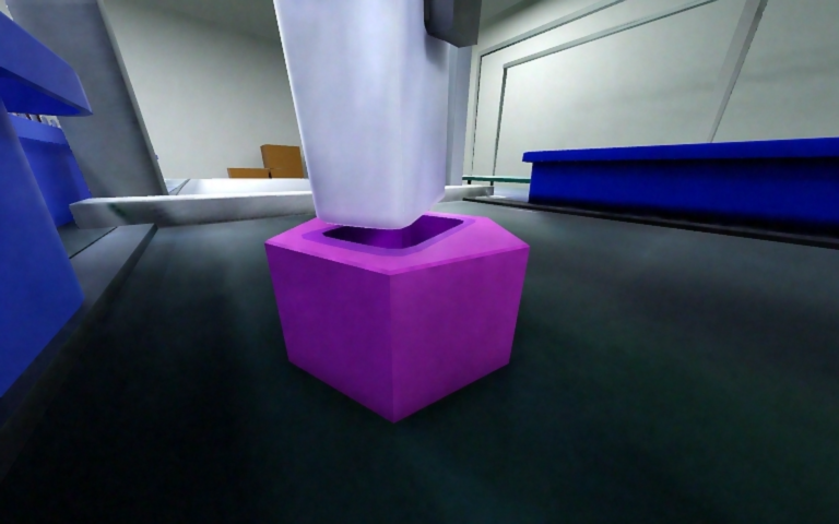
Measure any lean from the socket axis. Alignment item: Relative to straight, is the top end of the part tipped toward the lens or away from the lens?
The top end is tipped 5° toward the lens.
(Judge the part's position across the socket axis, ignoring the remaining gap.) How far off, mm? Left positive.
3 mm
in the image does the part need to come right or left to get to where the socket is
right
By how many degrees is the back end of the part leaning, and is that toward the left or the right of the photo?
2°, toward the left.
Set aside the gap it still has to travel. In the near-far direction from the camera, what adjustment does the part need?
Move it farther from the camera.
